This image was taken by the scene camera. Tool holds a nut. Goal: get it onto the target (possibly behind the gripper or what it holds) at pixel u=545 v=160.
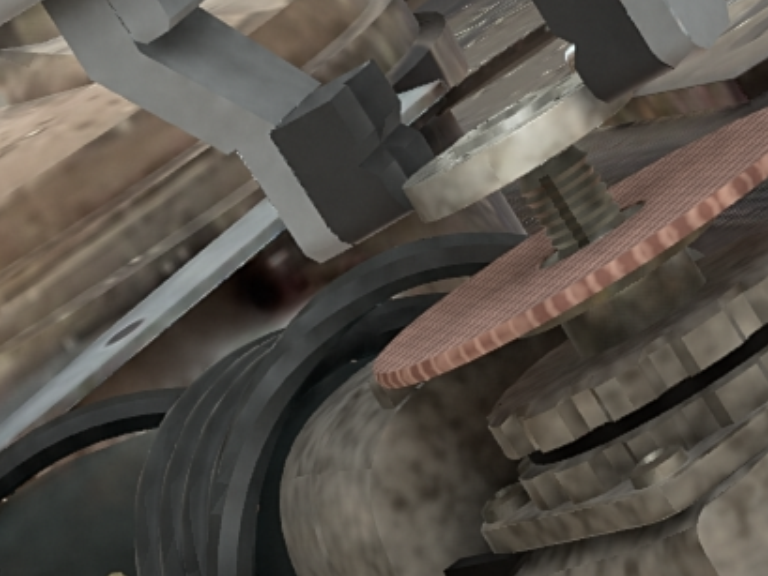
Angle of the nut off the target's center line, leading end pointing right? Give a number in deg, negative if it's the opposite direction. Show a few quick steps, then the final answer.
Leading end at (528, 158)
10 mm back along its center line: (485, 88)
If it were straight, that would be at (485, 88)
The difference has a component of 0.4 px right
At about 8.23 px/mm, that's 0.4 / 8.23 = 0.0 mm
Its top leans asin(0.0 / 10) = 0° that way
Answer: 0
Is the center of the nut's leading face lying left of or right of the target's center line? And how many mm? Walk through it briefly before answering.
Leading end at (528, 158), target at (545, 160)
Gap along the axis ≈ 1.6 mm
Pushed straight on, it lands at (534, 169)
Its miss has a component of 13.4 px left
Scale that way ≈ 8.19 px/mm
Offset = 13.4 / 8.19 = 1.6 mm
Answer: Left, 1.6 mm
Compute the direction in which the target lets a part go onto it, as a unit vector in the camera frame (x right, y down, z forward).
[0.53, 0.84, 0.09]
